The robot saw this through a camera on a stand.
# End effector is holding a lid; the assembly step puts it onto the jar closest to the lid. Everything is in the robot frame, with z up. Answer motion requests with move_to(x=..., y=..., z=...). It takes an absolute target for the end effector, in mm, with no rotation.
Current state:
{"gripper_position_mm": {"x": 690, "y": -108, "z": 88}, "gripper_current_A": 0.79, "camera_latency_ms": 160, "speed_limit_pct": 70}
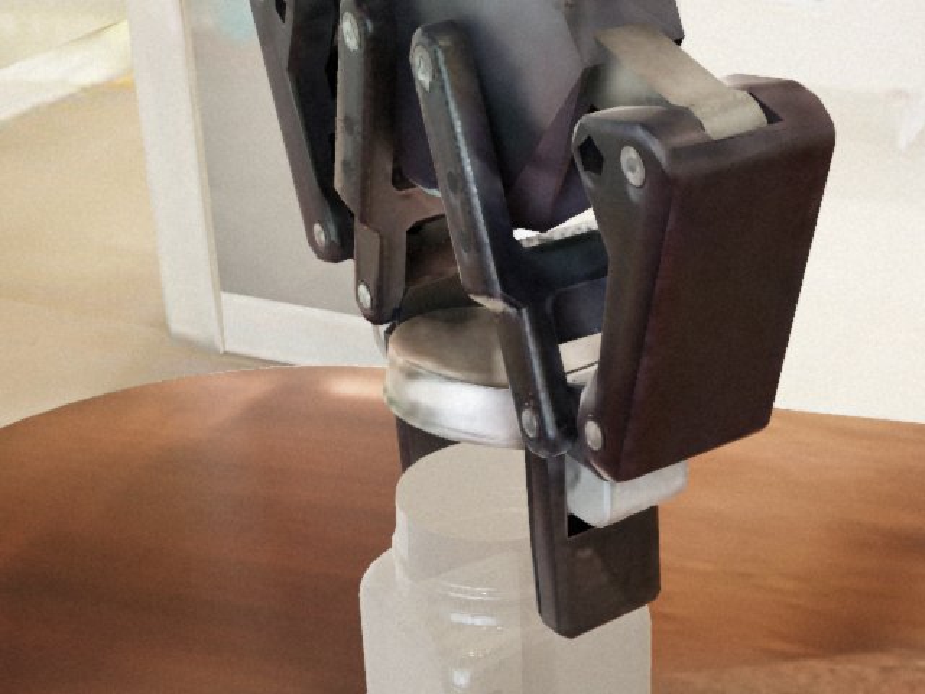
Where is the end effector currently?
{"x": 690, "y": -108, "z": 88}

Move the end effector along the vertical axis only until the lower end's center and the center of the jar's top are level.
move_to(x=690, y=-108, z=73)

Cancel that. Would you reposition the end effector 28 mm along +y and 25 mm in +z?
move_to(x=690, y=-80, z=113)
